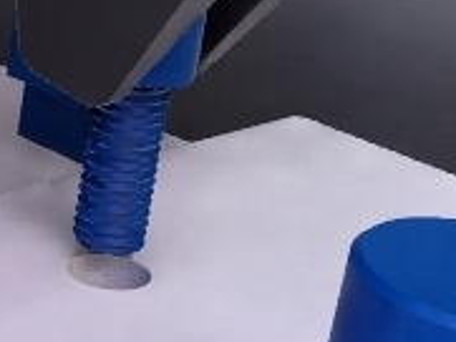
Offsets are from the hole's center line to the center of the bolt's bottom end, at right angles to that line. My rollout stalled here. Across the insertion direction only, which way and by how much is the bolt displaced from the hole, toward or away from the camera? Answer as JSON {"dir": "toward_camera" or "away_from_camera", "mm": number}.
{"dir": "away_from_camera", "mm": 2.8}
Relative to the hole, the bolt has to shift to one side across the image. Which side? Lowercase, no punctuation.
right
